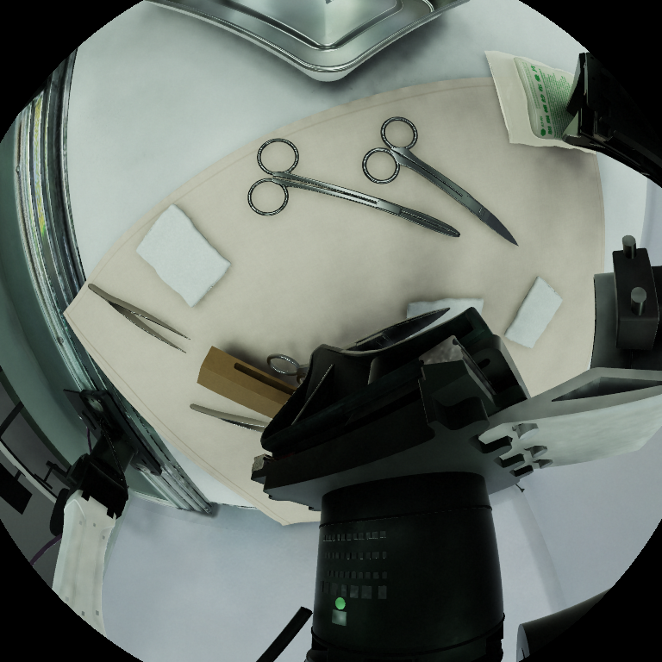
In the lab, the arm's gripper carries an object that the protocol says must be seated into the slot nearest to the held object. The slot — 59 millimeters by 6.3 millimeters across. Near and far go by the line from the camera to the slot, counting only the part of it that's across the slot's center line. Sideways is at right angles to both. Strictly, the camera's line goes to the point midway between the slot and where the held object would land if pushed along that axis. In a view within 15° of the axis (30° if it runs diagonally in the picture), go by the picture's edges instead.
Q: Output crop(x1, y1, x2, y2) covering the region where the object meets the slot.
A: crop(120, 100, 450, 430)
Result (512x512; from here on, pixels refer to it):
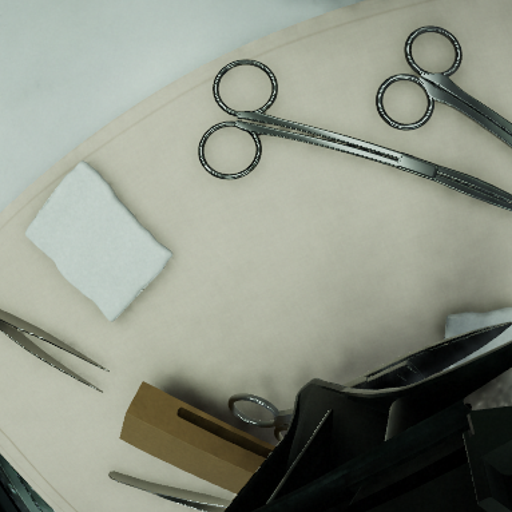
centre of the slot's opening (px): [229, 435]
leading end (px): [263, 431]
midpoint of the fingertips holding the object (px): [343, 390]
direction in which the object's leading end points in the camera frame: [-0.64, 0.35, 0.68]
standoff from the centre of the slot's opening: 0.0057 m
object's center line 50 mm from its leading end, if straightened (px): [309, 388]
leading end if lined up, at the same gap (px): [232, 431]
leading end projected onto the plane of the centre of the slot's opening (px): [259, 435]

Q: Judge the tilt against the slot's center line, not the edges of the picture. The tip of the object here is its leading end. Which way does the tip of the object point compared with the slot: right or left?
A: Left

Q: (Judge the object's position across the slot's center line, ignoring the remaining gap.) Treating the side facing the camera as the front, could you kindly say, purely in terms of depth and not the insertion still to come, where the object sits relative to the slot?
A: Behind it

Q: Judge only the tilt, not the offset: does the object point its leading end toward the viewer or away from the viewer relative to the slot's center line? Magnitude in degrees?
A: 0 degrees

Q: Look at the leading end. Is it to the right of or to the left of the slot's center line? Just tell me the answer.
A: right

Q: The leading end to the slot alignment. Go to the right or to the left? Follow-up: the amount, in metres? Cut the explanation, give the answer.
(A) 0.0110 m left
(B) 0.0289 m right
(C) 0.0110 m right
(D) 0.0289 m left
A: A
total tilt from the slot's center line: 11 degrees
